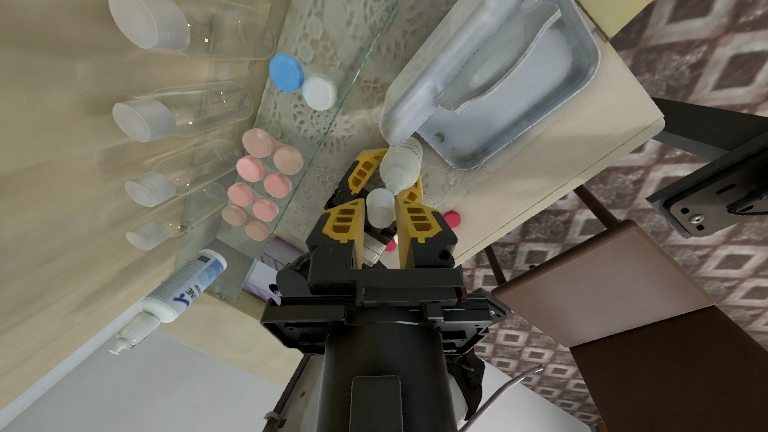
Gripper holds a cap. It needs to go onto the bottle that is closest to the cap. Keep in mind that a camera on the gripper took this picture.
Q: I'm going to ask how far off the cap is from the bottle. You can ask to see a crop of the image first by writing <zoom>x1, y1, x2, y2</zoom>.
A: <zoom>340, 140, 440, 240</zoom>
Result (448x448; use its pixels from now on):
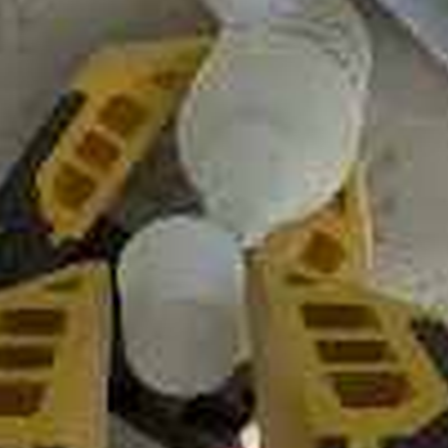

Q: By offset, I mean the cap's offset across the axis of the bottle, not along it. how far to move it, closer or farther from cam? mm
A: closer, 4.0 mm

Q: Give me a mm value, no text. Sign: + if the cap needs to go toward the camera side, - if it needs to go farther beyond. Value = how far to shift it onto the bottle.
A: 4.0

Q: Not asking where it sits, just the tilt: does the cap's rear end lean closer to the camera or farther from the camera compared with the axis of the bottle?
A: Closer

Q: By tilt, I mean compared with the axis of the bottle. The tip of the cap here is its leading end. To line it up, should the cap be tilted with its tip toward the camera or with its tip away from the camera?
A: Tilt it 9° with its tip toward the camera.

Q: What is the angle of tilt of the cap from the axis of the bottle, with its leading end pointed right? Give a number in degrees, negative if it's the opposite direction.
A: -10

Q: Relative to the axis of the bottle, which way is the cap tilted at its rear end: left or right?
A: Right

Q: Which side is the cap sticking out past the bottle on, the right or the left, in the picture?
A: left

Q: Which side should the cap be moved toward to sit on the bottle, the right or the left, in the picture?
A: right

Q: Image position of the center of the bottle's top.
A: [232, 236]

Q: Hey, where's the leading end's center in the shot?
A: [180, 274]

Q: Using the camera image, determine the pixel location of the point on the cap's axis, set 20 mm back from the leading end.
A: [182, 321]

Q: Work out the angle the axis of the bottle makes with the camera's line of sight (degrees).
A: 30

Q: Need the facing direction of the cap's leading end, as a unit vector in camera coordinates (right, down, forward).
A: [-0.03, -0.48, 0.88]

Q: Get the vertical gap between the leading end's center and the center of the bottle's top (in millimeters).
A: 13.7

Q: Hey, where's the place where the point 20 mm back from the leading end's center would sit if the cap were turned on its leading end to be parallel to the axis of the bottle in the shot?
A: [159, 330]

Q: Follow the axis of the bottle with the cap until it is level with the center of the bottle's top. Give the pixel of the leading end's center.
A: [193, 241]
